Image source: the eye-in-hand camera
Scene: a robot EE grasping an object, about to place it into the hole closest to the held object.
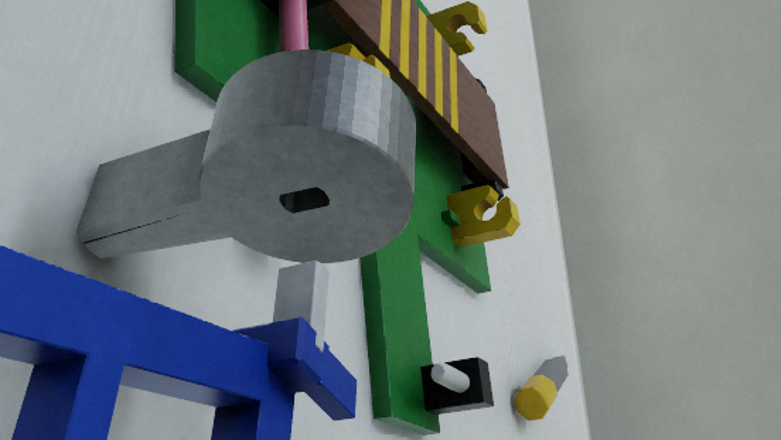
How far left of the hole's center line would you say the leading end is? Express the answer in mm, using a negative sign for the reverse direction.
-2.0
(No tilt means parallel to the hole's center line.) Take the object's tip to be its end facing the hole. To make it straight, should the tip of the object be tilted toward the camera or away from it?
The tip should be tilted 2° away from the camera.
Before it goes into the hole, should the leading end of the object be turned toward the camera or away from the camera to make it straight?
away
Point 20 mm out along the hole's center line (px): (294,273)
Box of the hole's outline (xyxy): [279, 187, 329, 213]
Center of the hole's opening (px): (304,200)
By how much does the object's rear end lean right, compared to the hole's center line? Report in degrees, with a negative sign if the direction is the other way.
1
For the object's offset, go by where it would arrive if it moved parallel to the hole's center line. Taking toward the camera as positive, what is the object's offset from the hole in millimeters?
1.5 mm
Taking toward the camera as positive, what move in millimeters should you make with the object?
-1.5 mm
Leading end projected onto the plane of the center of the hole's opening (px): (313,197)
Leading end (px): (304,271)
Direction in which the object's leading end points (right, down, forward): [0.11, -0.76, 0.64]
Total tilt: 3°
